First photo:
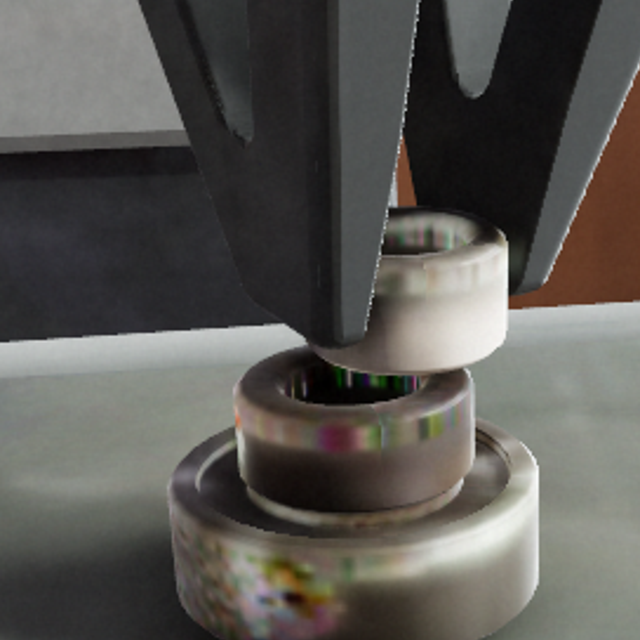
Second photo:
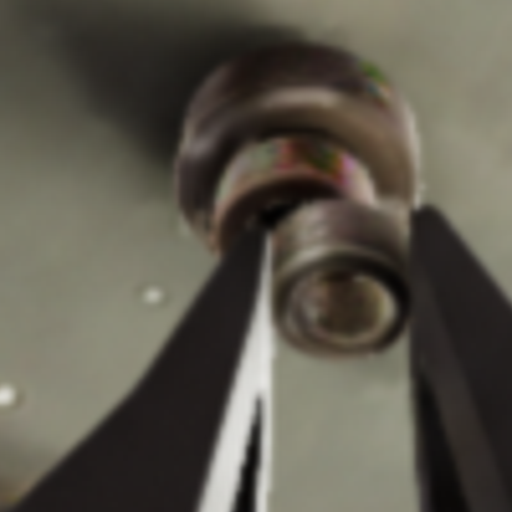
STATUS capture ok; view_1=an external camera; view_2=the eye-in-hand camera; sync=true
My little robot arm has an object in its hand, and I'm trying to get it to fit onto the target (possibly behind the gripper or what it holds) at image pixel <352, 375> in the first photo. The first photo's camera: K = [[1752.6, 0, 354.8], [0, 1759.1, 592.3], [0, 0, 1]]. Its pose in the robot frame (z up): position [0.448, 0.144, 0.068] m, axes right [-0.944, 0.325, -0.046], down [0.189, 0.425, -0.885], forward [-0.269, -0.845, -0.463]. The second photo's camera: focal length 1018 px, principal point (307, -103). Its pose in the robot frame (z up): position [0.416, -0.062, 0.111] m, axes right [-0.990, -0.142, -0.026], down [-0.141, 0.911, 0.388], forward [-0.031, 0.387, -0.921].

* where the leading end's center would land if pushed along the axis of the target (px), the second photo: (338, 240)
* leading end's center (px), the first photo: (404, 342)
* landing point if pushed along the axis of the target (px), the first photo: (405, 360)
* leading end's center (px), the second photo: (338, 250)
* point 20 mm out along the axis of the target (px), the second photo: (286, 389)
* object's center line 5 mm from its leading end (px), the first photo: (404, 282)
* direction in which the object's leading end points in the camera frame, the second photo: [0.02, -0.41, 0.91]
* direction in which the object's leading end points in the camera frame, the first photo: [0.03, 0.88, 0.48]
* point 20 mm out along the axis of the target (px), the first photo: (339, 118)
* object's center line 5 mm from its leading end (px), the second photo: (339, 283)
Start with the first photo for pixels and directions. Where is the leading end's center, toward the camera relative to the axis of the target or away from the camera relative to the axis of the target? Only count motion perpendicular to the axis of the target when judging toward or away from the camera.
away
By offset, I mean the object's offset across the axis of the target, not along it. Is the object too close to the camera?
No.
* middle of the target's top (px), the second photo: (294, 244)
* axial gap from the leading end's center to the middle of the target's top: 1.5 mm
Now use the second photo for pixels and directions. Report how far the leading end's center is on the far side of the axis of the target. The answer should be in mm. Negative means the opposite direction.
-0.7
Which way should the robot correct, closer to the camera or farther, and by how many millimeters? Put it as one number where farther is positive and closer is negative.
+0.7 mm
